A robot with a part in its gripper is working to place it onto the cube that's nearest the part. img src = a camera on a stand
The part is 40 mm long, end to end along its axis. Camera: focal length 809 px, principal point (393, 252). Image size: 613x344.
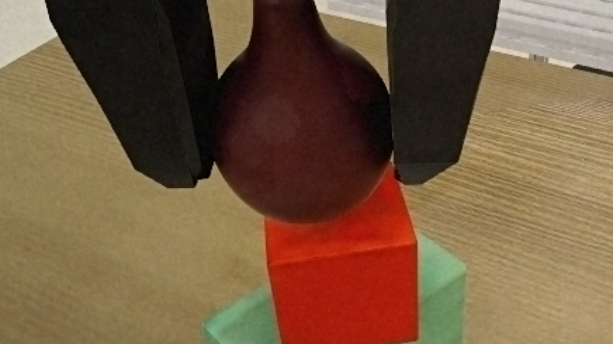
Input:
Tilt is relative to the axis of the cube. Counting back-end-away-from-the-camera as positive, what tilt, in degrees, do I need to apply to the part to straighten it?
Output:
12 degrees

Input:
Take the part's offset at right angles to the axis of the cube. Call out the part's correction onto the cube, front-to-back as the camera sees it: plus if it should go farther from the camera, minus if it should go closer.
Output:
+6 mm

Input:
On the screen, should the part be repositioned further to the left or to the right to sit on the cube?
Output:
It should be repositioned further to the right.

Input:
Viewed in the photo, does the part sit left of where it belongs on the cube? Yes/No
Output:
Yes

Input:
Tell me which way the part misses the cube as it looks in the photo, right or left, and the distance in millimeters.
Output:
Left, 4 millimeters
